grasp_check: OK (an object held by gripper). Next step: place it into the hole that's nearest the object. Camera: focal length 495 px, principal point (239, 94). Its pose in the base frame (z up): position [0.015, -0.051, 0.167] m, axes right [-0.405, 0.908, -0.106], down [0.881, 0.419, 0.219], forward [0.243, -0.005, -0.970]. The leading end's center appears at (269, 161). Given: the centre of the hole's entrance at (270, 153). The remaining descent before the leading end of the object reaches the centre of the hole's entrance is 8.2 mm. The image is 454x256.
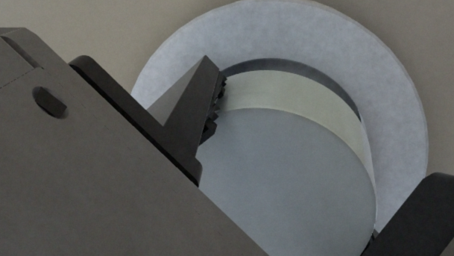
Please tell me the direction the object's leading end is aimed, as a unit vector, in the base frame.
[-0.19, -0.04, -0.98]
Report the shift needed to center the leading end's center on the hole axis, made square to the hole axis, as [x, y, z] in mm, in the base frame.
[0.0, -0.1, 0.0]
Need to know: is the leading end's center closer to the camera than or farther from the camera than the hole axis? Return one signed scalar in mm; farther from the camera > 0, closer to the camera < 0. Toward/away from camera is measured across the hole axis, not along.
0
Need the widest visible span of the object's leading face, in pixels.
198
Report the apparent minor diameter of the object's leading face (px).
168
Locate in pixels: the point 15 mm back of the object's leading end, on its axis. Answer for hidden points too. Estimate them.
(265, 185)
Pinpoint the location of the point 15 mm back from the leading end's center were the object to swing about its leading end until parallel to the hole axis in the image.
(267, 177)
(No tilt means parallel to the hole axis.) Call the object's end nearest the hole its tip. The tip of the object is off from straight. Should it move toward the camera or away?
away
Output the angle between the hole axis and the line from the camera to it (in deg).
19.6
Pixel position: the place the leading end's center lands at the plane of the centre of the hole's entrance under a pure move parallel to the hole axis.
(270, 153)
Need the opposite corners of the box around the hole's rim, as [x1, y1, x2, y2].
[176, 58, 368, 241]
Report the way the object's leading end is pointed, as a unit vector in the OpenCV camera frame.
[0.15, -0.40, 0.90]
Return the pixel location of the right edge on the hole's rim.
(367, 167)
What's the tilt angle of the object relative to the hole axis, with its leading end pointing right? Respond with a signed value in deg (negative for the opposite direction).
1.4
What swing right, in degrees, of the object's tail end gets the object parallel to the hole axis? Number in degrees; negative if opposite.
1.4
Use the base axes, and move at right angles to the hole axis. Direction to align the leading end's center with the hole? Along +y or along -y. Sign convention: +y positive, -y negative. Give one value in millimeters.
0
